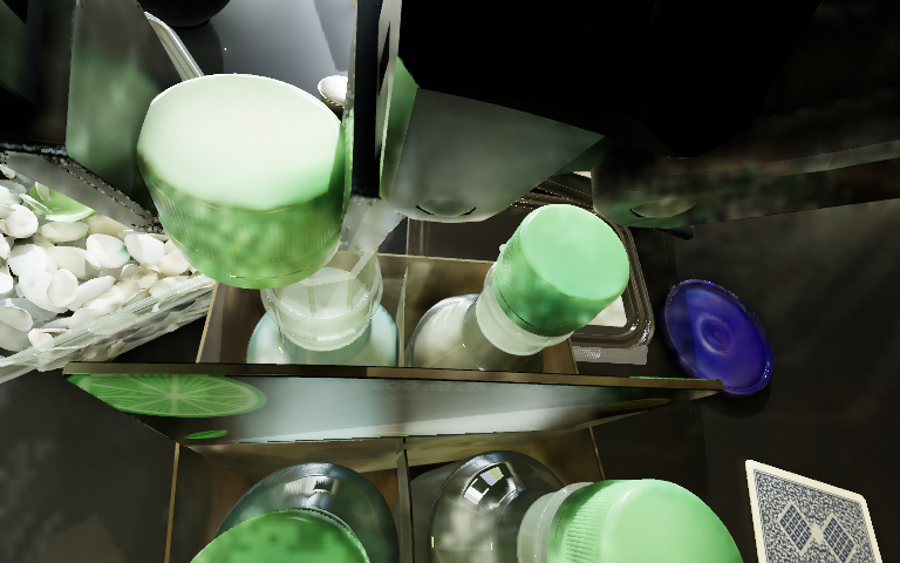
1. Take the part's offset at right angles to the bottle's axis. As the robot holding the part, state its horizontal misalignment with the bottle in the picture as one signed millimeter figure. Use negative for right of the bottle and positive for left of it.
+8.8 mm

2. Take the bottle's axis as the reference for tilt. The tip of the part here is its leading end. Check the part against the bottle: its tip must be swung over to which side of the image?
Right

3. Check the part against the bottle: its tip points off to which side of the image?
Left

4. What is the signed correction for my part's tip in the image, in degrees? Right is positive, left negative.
4°
